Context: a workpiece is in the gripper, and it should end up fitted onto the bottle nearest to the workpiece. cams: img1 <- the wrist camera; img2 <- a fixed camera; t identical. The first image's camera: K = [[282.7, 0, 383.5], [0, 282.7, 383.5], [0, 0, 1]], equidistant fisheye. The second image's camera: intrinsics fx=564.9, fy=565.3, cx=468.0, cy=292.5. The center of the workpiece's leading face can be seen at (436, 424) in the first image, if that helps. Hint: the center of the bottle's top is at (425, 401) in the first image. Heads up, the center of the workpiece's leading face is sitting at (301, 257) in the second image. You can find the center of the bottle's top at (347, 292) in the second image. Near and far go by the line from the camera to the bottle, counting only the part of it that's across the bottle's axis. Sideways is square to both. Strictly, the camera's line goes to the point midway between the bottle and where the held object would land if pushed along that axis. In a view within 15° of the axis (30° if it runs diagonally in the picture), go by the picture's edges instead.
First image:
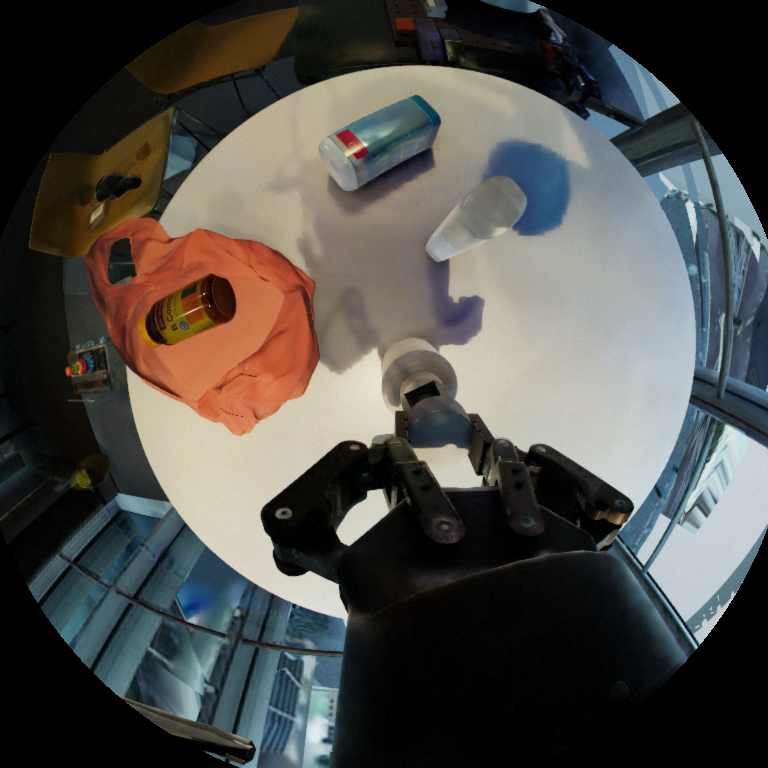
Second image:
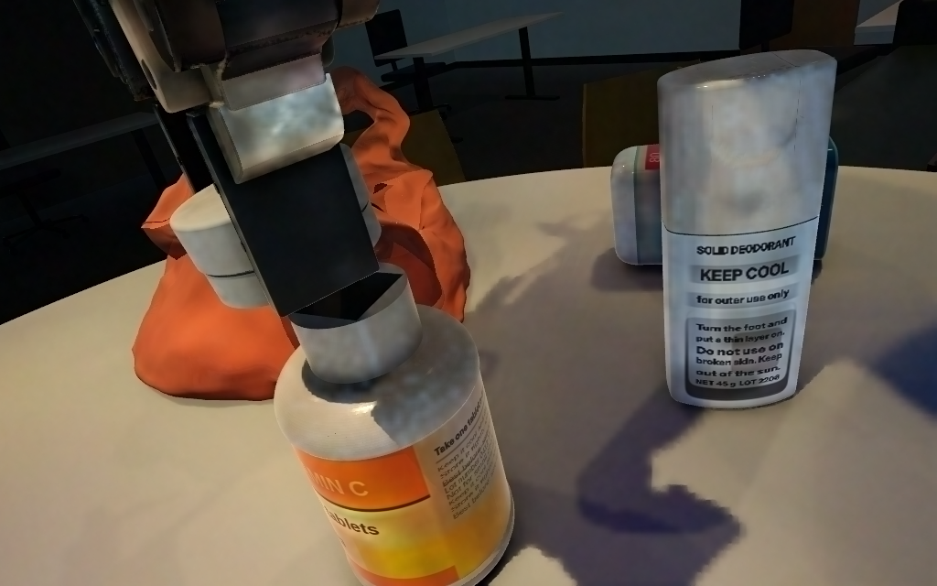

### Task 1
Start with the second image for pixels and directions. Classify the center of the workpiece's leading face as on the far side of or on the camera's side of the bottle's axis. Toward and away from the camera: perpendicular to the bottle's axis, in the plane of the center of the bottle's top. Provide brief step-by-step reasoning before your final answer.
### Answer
The second image: leading end at (301, 257), bottle at (347, 292)
The first image: leading end at (436, 424), bottle at (425, 401)
Let g be the gap along the axis, d the offset away from the second image's camera, and s the offset to the right in the second image
s ≈ -7.2 mm
In the second image it looks 10.9 mm out along the axis: 0.89 g + 0.45 d + 0.01 s = 10.9
In the first image it looks 15.6 mm out along the axis: 0.39 g - 0.58 d - 0.71 s = 15.6
Solving: g = 16.0 mm, d = -7.3 mm
So: Camera's side

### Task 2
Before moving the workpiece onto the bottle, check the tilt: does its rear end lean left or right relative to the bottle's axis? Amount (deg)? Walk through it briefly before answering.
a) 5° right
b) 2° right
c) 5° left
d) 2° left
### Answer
Leading end at (301, 257)
10 mm back along its center line: (280, 218)
If it were straight, that would be at (285, 217)
The difference has a component of 4.5 px left
At about 4.78 px/mm, that's 4.5 / 4.78 = 0.9 mm
Its rear end leans asin(0.9 / 10) = 5° that way, so its leading end points right
So: c
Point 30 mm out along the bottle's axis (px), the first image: (433, 420)
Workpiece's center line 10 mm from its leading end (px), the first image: (438, 432)
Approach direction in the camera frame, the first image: [-0.01, -0.31, 0.95]
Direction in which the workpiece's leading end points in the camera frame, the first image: [0.04, -0.38, 0.92]
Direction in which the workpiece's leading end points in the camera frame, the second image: [0.29, 0.82, 0.50]
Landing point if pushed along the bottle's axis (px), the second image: (324, 315)
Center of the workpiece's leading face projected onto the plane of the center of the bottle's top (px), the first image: (432, 413)

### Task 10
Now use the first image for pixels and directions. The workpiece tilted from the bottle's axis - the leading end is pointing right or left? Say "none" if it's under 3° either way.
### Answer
Right

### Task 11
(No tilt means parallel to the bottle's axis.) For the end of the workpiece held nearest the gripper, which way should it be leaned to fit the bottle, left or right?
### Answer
right

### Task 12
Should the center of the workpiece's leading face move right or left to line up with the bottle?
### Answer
Left

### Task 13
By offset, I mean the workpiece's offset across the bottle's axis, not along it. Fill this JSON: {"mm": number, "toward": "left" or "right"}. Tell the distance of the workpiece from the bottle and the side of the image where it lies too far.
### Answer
{"mm": 1.0, "toward": "right"}

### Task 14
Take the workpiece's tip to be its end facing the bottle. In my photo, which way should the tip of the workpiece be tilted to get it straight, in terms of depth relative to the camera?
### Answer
Away from the camera
